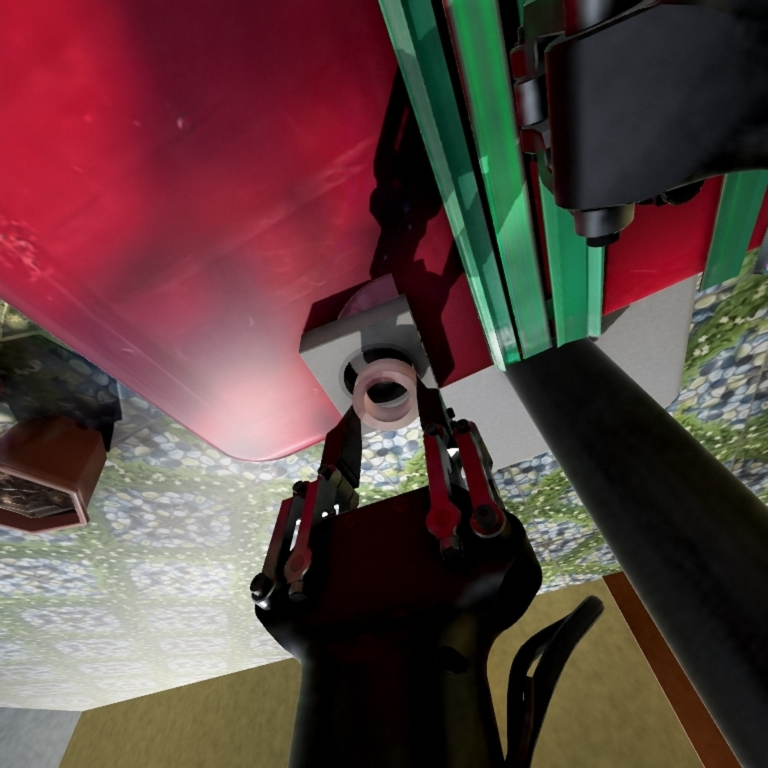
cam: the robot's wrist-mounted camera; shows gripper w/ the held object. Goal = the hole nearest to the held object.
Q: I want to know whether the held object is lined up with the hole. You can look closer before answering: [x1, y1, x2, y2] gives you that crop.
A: [320, 290, 470, 440]
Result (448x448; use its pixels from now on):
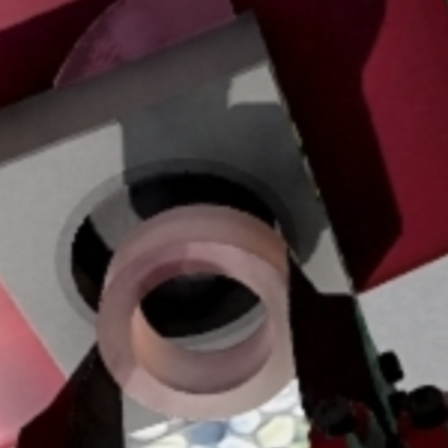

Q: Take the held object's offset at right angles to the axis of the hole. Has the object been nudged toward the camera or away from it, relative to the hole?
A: Away from it

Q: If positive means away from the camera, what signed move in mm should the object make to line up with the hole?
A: -5 mm

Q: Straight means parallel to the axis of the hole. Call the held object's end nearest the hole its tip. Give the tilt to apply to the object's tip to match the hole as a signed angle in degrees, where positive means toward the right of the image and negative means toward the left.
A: -6°

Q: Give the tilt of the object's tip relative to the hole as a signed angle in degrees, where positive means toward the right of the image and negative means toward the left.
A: +6°

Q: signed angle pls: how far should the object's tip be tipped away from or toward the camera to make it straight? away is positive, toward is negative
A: -13°

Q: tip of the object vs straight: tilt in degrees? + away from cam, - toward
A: +13°

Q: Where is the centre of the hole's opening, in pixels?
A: (177, 260)

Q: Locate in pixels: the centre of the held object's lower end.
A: (204, 294)

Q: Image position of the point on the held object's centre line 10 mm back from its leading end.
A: (202, 318)

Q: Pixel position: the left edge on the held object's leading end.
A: (106, 304)

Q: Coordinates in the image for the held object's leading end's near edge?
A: (193, 203)

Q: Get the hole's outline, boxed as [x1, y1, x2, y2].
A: [70, 171, 282, 338]

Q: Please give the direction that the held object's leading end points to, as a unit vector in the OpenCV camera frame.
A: [0.03, -0.48, 0.88]

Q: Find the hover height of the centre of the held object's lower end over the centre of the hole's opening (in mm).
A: 7

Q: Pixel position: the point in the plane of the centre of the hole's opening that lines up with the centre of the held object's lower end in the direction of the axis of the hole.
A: (200, 273)

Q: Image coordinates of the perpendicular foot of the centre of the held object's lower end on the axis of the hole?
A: (180, 281)
